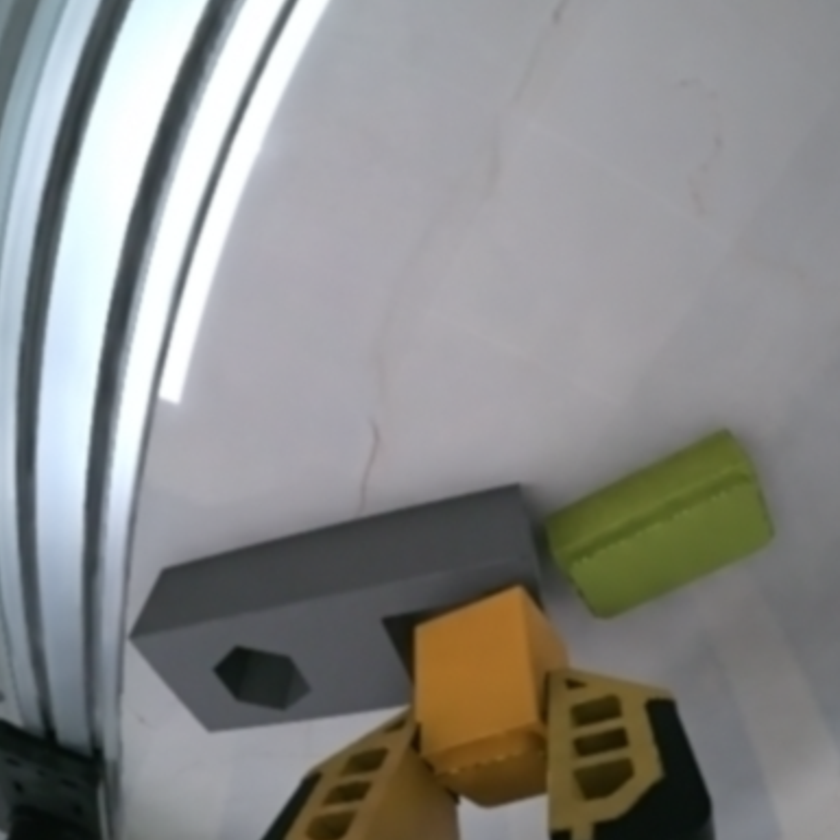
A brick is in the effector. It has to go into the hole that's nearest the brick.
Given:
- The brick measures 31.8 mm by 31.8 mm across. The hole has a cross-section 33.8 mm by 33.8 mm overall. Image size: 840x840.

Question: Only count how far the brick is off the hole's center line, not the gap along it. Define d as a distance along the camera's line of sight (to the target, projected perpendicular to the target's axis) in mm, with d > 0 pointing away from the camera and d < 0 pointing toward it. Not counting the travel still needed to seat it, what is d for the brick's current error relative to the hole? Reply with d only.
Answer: -8
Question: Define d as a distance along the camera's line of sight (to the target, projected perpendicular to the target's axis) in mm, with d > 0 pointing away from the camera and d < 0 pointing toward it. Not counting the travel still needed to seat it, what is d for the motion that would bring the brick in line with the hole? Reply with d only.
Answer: 8
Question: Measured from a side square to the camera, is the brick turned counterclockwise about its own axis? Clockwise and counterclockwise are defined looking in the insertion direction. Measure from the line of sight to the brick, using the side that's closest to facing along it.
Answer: Yes
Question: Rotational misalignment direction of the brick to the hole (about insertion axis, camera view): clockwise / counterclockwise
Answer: counterclockwise
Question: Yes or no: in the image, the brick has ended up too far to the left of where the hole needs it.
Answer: No
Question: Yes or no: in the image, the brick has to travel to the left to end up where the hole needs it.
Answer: Yes
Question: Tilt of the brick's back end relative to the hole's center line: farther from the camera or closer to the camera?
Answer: Farther
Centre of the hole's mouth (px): (453, 647)
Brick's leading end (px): (493, 637)
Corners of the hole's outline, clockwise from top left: (379, 617), (498, 594), (521, 673), (416, 691)
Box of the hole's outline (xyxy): [379, 594, 521, 691]
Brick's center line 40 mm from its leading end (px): (506, 770)
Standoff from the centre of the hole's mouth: 4 mm
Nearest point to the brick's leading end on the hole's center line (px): (453, 658)
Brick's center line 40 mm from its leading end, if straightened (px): (501, 761)
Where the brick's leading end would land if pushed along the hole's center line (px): (492, 626)
